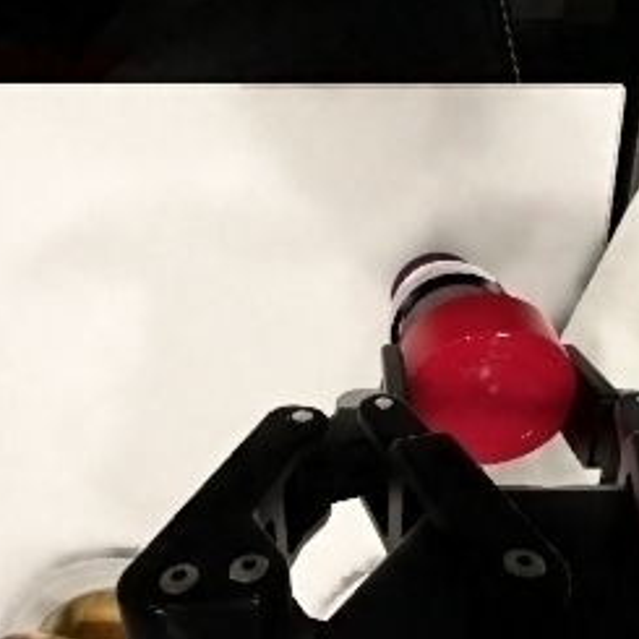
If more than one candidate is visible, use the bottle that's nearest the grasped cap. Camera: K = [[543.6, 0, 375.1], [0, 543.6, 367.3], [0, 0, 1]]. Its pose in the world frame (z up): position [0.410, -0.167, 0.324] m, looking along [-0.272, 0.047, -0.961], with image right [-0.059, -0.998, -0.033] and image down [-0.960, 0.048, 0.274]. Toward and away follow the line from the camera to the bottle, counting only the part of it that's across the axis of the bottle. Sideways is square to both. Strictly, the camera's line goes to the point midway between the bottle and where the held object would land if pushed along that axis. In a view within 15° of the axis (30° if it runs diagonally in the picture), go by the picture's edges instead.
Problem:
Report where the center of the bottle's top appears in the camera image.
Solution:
(460, 346)

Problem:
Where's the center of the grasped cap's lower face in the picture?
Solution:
(476, 363)

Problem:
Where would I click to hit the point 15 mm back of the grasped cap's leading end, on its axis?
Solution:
(485, 394)

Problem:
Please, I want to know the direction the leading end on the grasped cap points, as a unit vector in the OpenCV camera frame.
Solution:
[-0.03, -0.60, 0.80]

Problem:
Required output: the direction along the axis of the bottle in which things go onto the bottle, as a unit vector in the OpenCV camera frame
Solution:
[0.03, -0.27, 0.96]

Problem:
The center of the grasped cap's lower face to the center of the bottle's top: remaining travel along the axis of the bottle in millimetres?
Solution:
Can't tell exactly at this size: about 7 to 26 mm. A closer look would help.

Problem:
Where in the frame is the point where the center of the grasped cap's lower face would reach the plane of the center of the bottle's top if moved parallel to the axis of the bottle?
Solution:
(468, 349)

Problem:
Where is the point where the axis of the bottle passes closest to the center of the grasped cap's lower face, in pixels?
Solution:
(466, 360)

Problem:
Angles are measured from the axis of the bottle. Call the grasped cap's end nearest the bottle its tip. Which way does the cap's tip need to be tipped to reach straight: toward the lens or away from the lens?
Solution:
Away from the lens, by 20.3°.

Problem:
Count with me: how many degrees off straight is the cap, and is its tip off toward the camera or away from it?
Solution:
20.3 degrees, toward the camera.

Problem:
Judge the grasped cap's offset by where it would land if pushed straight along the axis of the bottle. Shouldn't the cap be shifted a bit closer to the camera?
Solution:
Yes

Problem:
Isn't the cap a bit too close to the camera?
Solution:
No

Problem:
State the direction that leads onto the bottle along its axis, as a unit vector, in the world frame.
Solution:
[0.00, 0.00, -1.00]

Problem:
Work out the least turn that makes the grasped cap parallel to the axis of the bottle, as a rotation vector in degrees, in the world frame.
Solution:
[-2, 21, 0]

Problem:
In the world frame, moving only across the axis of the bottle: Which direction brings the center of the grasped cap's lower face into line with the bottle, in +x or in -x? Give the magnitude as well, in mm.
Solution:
+x, 1.0 mm
